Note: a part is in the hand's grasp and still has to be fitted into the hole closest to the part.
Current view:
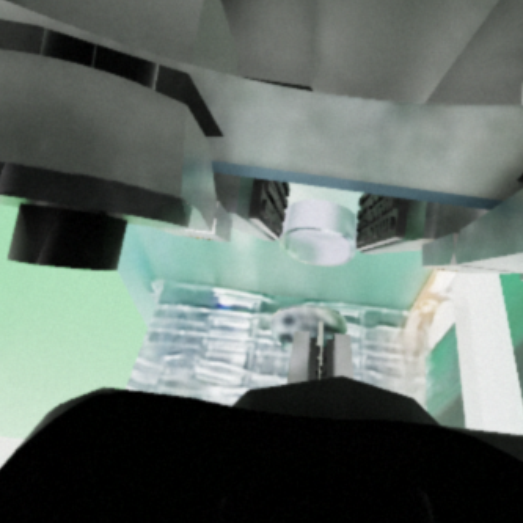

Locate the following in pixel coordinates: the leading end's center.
[308, 326]
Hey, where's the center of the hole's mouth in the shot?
[317, 247]
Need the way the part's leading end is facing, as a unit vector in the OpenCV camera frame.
[0.00, -0.62, 0.79]
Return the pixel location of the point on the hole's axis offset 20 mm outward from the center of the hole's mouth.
[311, 298]
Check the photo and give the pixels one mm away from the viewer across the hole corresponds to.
1.6
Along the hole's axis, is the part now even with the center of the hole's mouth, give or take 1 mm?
No
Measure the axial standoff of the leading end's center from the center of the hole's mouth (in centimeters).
2.88
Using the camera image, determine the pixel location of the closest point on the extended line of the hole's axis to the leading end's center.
[308, 323]
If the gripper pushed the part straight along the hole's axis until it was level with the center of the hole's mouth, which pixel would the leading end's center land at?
[317, 250]
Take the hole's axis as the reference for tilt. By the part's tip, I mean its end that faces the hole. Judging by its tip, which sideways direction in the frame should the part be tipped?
Right
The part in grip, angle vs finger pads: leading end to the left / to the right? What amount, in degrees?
Unclear from this view: probably between 25° left and 32° right. A closer look or another angle would help.
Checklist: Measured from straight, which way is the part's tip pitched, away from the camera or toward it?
The tip is pitched 15° away from the camera.
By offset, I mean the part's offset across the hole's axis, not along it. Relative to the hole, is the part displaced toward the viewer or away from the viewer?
Away from the viewer
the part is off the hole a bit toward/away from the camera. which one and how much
away, 2.0 mm
